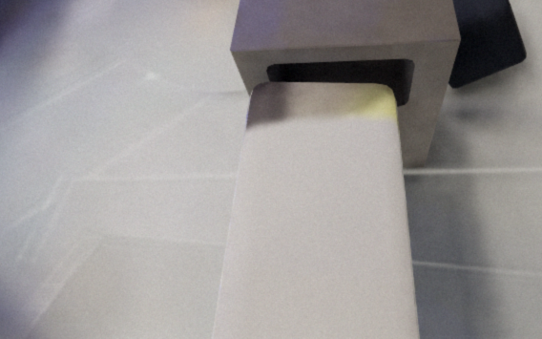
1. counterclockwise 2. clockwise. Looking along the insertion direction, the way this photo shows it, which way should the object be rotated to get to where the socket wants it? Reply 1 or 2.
1
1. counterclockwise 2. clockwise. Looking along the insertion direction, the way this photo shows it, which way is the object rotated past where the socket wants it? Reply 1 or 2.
2
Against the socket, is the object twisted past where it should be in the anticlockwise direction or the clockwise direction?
clockwise
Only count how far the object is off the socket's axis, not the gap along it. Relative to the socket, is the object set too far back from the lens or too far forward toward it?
Too far back from the lens, 3.0 mm.
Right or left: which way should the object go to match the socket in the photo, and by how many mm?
Right, 7.5 mm
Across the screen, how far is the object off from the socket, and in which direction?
7.5 mm to the left
